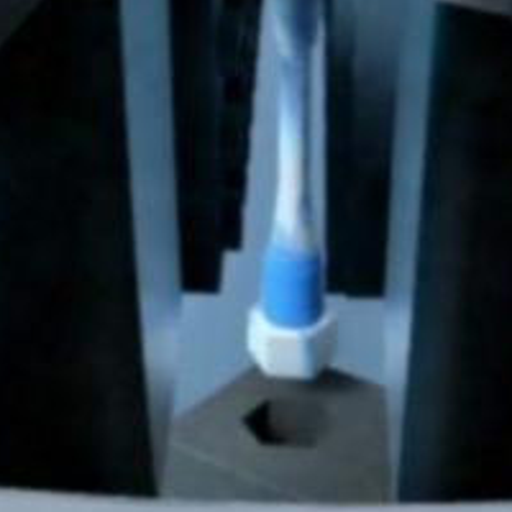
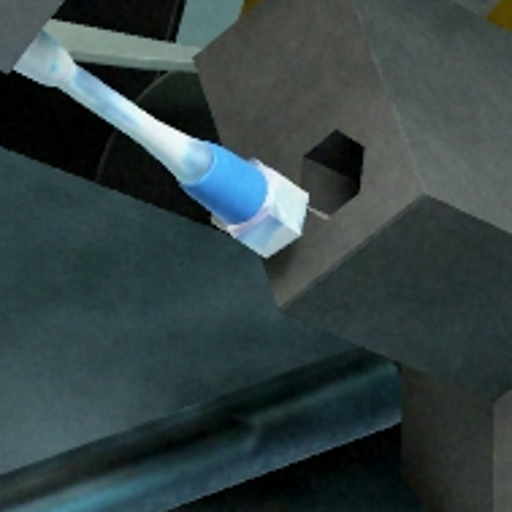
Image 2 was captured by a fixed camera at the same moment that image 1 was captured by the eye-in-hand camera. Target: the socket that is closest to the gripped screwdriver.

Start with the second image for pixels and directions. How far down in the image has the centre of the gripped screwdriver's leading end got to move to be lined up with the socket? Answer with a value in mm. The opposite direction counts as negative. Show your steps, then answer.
Leading end at (276, 219), socket at (330, 174)
Gap along the axis ≈ 4.3 mm
Pushed straight in, it lands at (302, 231)
Its miss has a component of 63.2 px down in the image
Scale that way ≈ 9.18 px/mm
Offset = 63.2 / 9.18 = 6.9 mm
Answer: -6.9
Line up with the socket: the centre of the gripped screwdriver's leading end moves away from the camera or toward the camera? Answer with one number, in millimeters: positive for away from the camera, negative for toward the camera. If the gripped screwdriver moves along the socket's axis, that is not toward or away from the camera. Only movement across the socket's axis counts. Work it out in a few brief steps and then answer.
The second image: leading end at (276, 219), socket at (330, 174)
The first image: leading end at (292, 354), socket at (289, 422)
Let g be the gap along the axis, d the offset away from the second image's camera, and s the offset downward in the second image
s ≈ 6.9 mm
In the second image it looks 3.3 mm out along the axis: 0.72 g + 0.7 d - 0.01 s = 3.3
In the first image it looks 0.2 mm across the axis (right is positive): 1.0 d - 0.03 s = 0.2
Solving: g = 4.3 mm, d = 0.4 mm
Answer: -0.4
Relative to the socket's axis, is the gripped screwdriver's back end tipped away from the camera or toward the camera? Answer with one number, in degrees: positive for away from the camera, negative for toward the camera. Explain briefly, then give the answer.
If it were straight, the gripped screwdriver would be seen about 46° from end-on
It's seen about 46° from end-on
Its back end leans 46 - 46 = 0°
Answer: 0
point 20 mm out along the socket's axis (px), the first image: (292, 255)
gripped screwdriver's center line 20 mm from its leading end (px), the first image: (294, 200)
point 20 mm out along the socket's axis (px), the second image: (207, 117)
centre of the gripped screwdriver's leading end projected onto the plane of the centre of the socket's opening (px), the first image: (292, 387)
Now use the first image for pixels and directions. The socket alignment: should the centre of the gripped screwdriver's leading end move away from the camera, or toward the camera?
toward
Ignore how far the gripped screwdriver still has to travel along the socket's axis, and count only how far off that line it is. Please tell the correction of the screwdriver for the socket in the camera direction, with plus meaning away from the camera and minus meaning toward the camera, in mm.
-6.9 mm
